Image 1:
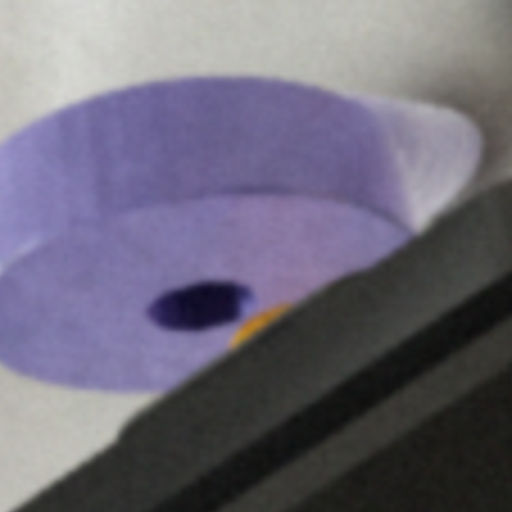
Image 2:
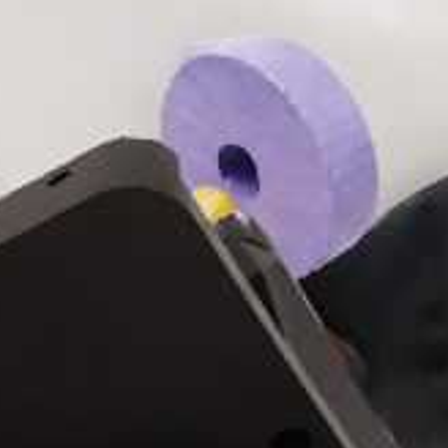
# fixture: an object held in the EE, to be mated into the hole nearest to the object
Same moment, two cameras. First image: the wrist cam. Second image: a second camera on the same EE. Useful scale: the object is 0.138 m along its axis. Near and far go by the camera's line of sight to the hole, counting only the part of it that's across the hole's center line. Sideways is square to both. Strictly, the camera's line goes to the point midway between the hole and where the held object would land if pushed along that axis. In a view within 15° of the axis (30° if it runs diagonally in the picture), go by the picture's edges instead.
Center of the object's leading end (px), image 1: (268, 324)
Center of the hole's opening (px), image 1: (203, 307)
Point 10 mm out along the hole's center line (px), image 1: (214, 383)
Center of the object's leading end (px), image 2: (223, 202)
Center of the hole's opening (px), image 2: (238, 171)
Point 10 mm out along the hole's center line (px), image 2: (204, 188)
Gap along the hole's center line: 3.0 mm
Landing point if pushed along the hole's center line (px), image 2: (233, 198)
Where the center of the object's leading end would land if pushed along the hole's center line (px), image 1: (265, 302)
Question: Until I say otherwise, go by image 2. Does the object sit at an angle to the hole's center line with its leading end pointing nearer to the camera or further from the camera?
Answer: Nearer
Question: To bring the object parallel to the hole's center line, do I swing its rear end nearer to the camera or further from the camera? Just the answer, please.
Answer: Nearer
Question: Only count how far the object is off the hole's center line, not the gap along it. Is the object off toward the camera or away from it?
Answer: away
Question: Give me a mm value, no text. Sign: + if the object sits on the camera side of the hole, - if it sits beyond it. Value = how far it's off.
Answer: -6.0
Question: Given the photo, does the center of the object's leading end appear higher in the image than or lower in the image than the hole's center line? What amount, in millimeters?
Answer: 4.8 mm lower
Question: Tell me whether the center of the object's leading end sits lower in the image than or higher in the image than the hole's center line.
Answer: Lower
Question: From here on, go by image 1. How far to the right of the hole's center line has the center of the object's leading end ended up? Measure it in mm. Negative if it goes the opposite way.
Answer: +7.5
